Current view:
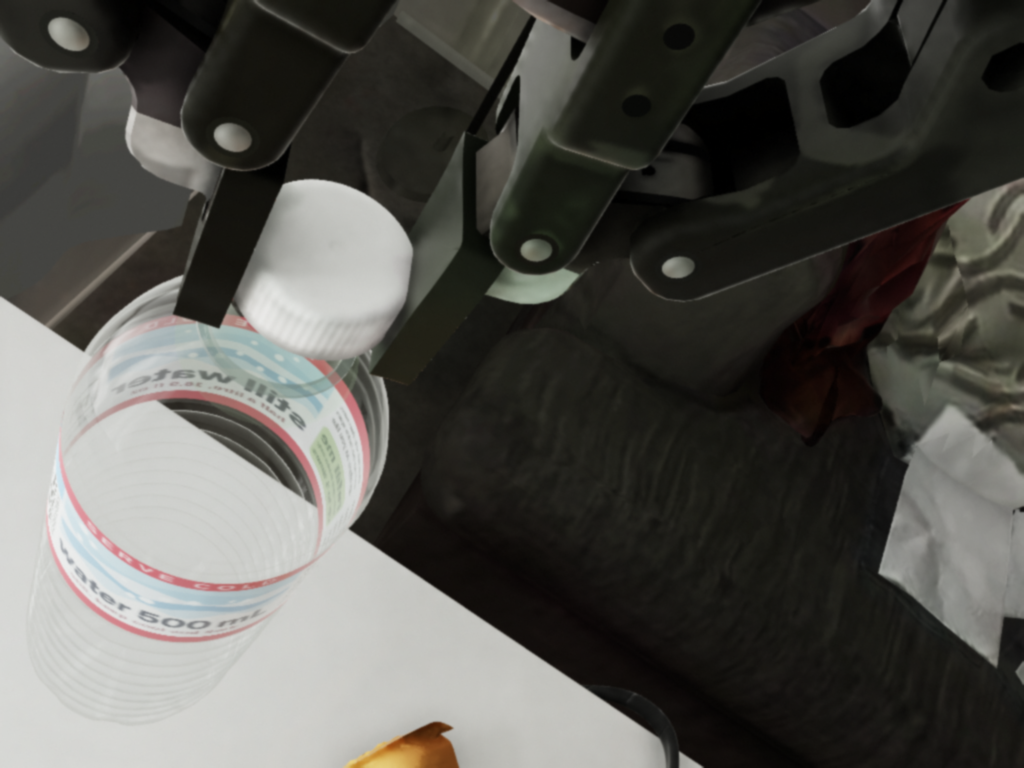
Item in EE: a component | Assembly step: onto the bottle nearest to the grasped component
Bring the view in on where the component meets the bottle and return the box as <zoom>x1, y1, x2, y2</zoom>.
<zoom>80, 90, 440, 450</zoom>
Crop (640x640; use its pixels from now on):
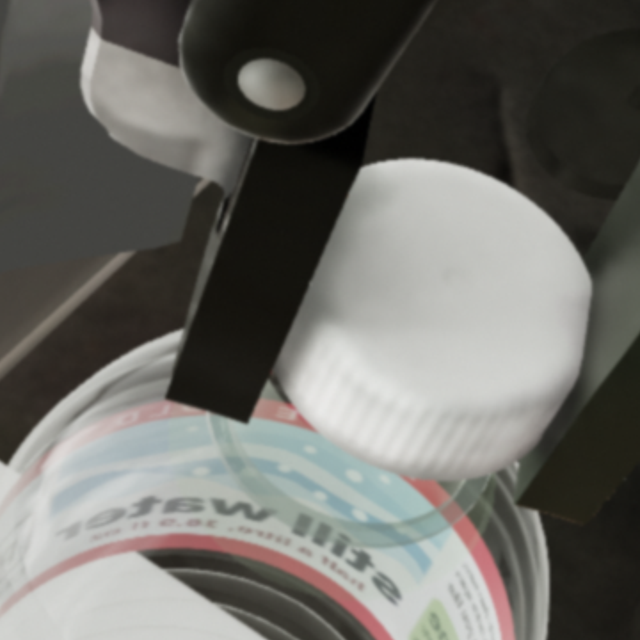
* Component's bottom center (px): (419, 349)
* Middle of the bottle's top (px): (358, 415)
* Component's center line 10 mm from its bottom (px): (452, 285)
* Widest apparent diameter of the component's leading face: 309 px
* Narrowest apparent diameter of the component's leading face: 238 px
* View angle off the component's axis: 38 degrees
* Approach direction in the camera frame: [-0.44, 0.49, 0.75]
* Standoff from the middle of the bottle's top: 15 mm
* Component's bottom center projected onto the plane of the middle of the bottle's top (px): (376, 436)
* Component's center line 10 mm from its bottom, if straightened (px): (451, 282)

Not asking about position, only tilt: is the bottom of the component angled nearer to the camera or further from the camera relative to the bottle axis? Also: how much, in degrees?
2 degrees further

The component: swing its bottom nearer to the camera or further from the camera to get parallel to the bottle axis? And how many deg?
2 degrees nearer

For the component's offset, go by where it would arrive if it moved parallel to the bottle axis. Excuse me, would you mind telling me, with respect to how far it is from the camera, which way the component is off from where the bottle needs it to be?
Too near the camera

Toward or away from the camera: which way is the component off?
Toward the camera
